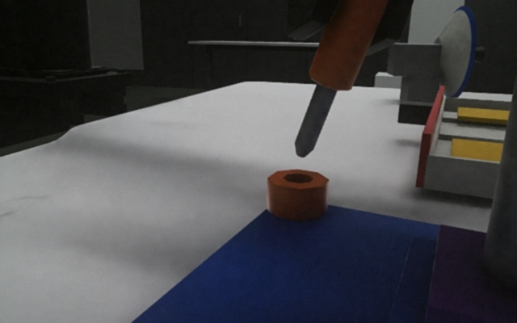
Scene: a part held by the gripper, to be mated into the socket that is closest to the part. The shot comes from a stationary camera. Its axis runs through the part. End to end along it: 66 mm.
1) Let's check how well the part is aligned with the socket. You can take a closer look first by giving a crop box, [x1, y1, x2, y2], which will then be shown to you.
[210, 50, 360, 200]
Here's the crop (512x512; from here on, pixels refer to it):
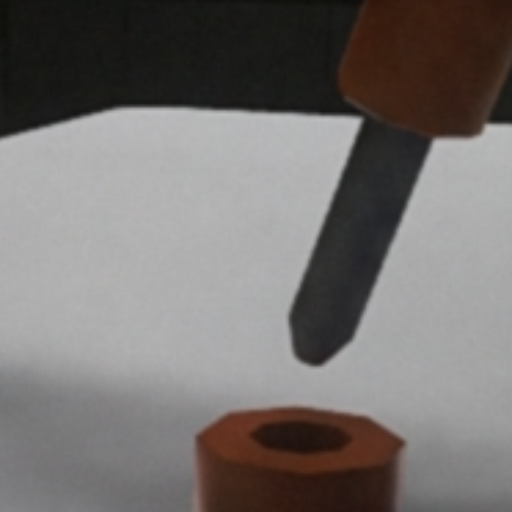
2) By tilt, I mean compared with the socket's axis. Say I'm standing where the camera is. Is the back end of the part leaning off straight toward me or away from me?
Toward
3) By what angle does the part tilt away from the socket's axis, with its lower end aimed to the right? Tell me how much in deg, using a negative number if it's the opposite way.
-17
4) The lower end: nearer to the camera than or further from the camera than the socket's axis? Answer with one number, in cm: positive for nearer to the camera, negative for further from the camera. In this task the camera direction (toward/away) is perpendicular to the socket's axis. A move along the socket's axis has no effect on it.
-0.3
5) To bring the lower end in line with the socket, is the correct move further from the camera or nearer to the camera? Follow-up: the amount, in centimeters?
nearer, 0.3 cm
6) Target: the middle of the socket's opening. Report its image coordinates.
(300, 436)
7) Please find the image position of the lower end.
(307, 359)
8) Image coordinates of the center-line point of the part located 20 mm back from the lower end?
(376, 183)
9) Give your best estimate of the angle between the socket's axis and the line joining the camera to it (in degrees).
71°
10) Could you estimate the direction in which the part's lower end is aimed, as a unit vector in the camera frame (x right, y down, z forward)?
[-0.29, 0.84, 0.45]
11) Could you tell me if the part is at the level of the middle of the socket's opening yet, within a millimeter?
no
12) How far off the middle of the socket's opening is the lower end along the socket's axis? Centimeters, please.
0.7 cm
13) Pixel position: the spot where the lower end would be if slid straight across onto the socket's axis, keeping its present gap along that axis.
(303, 366)
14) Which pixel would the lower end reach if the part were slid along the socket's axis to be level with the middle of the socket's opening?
(304, 428)
